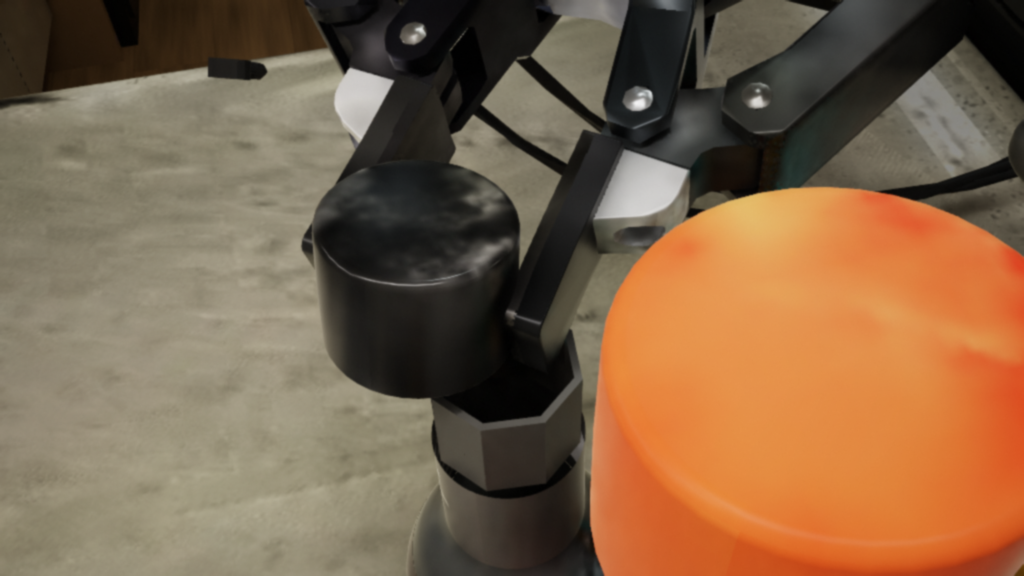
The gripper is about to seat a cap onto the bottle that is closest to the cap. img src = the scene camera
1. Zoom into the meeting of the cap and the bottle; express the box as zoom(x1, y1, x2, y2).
zoom(140, 86, 630, 576)
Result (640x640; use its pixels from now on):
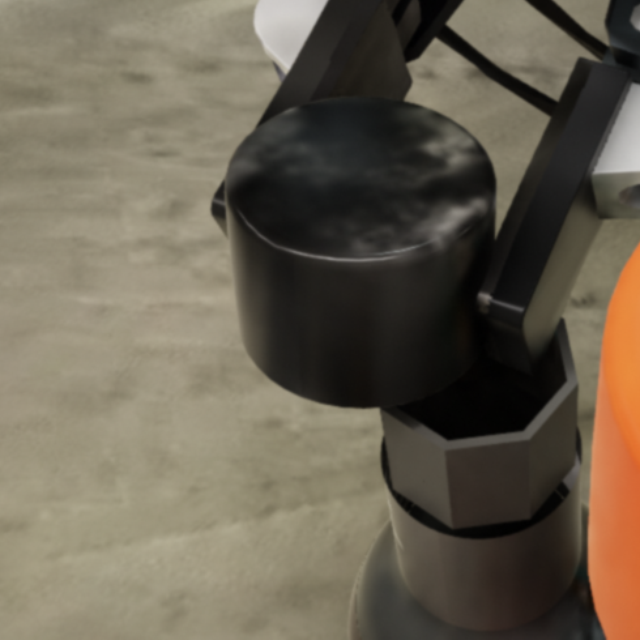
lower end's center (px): (365, 315)
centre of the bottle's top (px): (473, 362)
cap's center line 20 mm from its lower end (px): (363, 197)
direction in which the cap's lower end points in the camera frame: [-0.05, 0.74, 0.67]
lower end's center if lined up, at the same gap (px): (471, 326)
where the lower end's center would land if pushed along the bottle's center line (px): (371, 350)
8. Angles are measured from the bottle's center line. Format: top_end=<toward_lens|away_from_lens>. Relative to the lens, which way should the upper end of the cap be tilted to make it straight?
top_end=toward_lens
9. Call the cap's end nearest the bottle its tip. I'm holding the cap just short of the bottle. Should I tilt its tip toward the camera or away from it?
Away from the camera.
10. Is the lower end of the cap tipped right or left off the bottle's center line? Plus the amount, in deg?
left, 6°
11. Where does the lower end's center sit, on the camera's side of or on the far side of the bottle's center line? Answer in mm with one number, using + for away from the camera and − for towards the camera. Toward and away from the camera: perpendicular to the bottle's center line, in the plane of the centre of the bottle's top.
3.9
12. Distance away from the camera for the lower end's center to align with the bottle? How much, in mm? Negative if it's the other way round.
-3.9
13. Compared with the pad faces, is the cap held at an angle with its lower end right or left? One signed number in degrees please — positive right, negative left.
-1
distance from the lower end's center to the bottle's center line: 14.2 mm
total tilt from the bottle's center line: 9°
